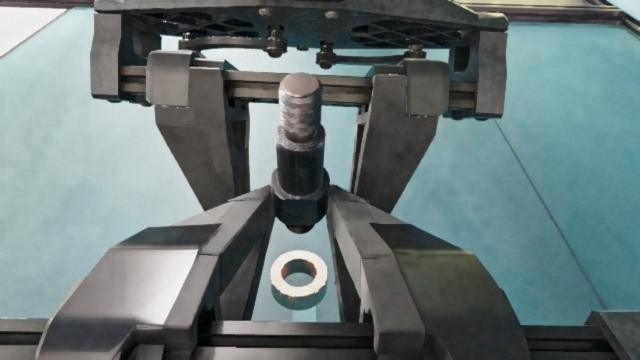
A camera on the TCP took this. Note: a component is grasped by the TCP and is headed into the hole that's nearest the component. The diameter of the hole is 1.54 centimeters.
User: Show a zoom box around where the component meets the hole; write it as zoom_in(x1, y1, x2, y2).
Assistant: zoom_in(190, 80, 450, 340)
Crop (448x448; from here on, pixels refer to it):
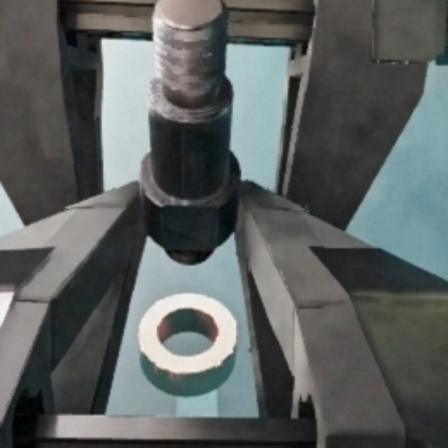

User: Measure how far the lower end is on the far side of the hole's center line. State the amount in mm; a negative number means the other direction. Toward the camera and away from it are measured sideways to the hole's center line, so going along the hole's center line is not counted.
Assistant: -2

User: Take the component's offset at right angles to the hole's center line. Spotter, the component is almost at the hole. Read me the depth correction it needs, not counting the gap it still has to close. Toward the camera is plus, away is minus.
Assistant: -2 mm

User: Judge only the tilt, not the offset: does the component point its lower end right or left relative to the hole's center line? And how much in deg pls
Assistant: 0 degrees

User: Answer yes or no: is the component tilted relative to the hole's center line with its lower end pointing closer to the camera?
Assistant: No

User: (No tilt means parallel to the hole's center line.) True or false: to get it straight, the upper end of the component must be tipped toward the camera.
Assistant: False

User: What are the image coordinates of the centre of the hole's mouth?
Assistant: (187, 331)

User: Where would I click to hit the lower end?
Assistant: (188, 246)

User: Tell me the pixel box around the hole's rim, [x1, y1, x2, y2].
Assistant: [157, 307, 218, 356]

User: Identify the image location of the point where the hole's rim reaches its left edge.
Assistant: (157, 331)

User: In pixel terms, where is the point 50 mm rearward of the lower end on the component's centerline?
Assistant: (189, 83)

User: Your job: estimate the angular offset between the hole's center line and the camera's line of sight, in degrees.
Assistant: 38 degrees

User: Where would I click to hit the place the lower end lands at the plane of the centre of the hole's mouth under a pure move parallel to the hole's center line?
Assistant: (189, 336)

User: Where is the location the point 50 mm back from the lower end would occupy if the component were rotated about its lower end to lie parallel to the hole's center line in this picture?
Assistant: (188, 49)

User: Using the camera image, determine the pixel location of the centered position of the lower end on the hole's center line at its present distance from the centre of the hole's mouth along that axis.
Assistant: (187, 241)

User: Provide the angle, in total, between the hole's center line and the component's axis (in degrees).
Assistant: 11 degrees
